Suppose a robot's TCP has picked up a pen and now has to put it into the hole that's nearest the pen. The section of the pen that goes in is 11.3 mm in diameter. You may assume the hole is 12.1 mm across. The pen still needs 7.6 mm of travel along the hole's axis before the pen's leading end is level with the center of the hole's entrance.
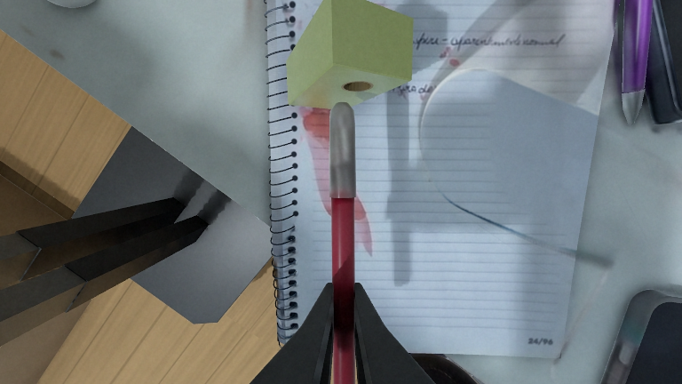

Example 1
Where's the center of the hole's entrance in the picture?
(357, 86)

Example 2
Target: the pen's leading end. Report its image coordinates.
(342, 103)

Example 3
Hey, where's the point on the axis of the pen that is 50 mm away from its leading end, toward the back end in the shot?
(343, 217)

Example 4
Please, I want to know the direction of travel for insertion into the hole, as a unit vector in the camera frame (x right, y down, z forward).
[-0.02, -0.99, -0.14]

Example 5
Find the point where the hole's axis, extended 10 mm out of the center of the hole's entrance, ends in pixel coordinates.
(357, 110)

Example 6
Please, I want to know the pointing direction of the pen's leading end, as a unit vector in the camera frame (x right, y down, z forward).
[-0.01, -1.00, -0.06]

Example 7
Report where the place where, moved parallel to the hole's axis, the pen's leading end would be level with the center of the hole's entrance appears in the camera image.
(341, 84)

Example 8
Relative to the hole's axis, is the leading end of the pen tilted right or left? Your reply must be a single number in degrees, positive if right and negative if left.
0

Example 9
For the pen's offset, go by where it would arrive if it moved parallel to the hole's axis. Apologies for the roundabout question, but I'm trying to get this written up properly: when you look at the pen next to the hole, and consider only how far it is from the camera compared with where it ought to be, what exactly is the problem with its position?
It's too close to the camera

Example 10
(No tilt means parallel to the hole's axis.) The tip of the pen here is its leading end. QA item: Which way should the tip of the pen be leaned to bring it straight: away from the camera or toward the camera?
The tip should be leaned 5° toward the camera.

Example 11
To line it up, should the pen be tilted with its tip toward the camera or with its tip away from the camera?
Tilt it 5° with its tip toward the camera.
